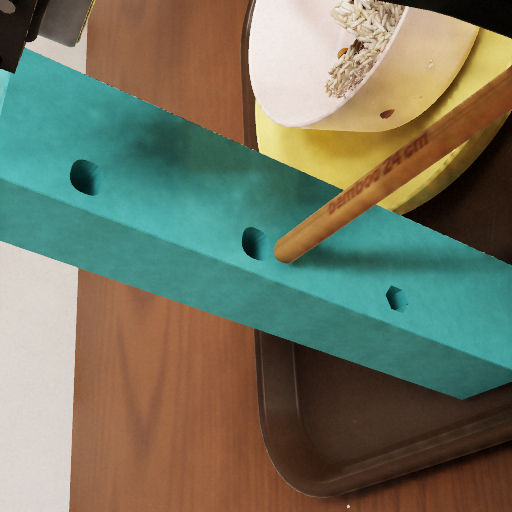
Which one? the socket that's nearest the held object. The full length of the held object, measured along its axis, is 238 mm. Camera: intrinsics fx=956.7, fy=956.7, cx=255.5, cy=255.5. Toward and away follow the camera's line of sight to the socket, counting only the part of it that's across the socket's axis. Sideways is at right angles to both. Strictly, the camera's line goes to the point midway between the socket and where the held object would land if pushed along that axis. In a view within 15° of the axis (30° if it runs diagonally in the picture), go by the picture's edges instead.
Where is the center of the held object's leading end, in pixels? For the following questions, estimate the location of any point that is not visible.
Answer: (282, 253)
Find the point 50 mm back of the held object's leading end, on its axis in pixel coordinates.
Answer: (386, 178)
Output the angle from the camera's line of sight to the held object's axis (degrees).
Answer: 41 deg
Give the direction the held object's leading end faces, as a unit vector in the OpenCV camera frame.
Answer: [-0.51, 0.38, 0.77]
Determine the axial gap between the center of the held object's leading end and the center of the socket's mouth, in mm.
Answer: 1 mm
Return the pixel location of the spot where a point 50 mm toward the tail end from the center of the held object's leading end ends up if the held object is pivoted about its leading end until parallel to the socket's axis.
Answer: (394, 180)
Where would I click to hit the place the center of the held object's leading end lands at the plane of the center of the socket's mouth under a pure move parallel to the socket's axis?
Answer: (279, 255)
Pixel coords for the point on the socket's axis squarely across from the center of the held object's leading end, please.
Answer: (258, 242)
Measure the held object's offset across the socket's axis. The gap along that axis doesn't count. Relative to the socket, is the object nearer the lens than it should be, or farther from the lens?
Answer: Farther
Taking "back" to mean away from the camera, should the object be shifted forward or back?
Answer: forward
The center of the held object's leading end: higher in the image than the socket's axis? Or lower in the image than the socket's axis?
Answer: lower
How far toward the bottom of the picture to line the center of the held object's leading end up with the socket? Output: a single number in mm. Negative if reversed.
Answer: -7
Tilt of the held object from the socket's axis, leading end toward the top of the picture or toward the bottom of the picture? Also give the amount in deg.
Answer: down, 2 deg
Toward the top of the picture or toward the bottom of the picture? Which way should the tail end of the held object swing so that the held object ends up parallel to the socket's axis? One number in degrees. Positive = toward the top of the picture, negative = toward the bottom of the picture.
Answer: -2
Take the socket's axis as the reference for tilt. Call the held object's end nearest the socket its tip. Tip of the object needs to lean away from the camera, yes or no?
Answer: No
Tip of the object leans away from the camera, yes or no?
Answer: Yes
